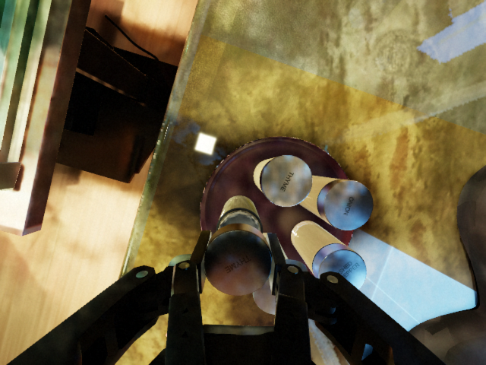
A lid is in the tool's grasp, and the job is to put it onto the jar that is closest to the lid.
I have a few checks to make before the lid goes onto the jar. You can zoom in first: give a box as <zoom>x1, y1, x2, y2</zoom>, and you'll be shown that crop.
<zoom>170, 190, 290, 310</zoom>
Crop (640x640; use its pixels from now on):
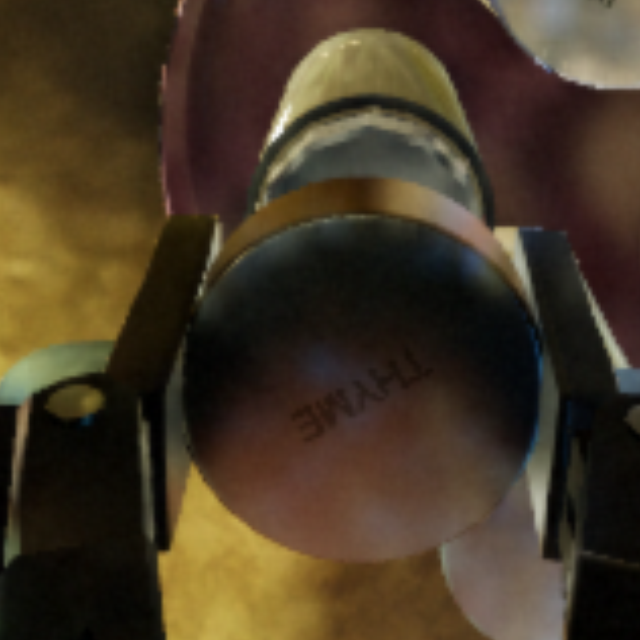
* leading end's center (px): (363, 340)
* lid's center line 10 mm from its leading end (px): (361, 379)
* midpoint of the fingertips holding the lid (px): (363, 278)
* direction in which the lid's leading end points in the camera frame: [0.00, -0.10, 0.99]
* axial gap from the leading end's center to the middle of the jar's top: 36 mm
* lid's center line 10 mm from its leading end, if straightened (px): (362, 378)
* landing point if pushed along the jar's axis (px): (364, 240)
